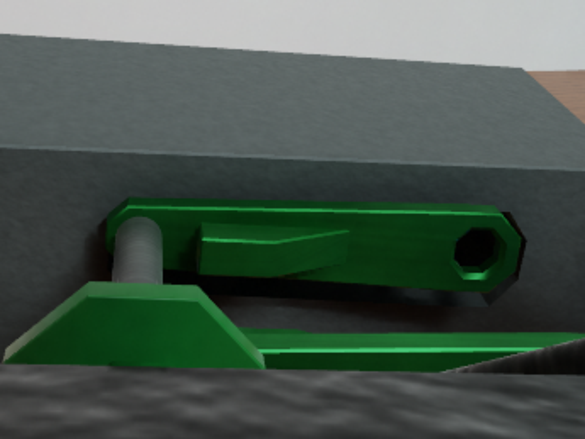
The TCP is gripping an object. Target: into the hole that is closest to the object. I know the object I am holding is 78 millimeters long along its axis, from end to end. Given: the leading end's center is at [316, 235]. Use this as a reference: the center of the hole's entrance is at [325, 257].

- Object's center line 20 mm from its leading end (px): [338, 294]
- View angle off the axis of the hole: 34 degrees
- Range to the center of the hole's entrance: 16.9 cm
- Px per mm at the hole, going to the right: 6.0
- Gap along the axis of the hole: 3.4 mm
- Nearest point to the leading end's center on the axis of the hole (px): [330, 268]
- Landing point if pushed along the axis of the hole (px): [311, 225]
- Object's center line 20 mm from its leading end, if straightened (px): [344, 307]

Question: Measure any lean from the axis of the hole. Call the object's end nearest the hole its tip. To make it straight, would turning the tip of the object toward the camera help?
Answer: Yes

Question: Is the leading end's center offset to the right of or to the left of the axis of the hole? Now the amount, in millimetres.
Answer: 0.2 mm left

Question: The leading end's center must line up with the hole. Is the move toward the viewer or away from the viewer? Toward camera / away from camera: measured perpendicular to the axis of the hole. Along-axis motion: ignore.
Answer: Away

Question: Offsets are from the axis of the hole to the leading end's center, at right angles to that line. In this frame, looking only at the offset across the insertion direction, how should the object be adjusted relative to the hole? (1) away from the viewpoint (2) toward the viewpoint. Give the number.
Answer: 1

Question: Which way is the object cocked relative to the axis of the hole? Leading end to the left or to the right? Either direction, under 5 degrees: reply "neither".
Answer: neither
